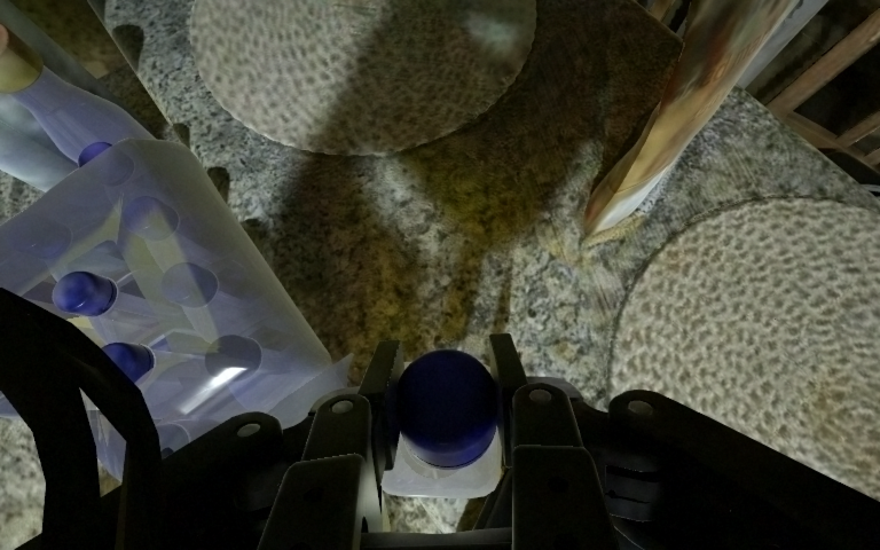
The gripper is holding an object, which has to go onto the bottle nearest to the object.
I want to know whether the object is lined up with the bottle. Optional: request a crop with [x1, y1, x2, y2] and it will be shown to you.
[320, 320, 530, 530]
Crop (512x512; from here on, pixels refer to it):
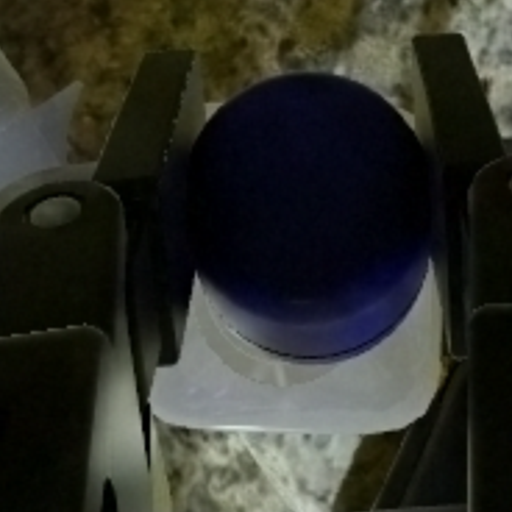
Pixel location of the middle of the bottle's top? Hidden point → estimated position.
[282, 284]
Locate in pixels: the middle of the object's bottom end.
[313, 237]
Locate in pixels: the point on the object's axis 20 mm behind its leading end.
[302, 177]
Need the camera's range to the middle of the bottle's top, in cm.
14.4 cm
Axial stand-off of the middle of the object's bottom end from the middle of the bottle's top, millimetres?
Can't tell exactly from nearly end-on: probably 10 to 26 mm. A side view would settle it.
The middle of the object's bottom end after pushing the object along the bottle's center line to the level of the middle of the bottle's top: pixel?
[311, 230]
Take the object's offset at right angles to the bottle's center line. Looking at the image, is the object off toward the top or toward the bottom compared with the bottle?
It's off toward the top of the image.
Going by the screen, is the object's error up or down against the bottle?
The error is up on the screen.
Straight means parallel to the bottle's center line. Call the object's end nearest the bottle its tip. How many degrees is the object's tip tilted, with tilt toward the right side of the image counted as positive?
4°
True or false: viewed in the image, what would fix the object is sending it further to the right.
False
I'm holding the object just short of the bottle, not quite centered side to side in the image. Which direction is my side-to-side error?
Rightward.
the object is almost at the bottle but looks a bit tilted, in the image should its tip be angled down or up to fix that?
its tip should be angled up.
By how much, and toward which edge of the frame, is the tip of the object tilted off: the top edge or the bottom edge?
23° toward the bottom edge
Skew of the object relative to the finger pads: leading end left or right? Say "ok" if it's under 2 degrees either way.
ok
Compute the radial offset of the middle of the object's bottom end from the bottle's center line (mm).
8.4 mm
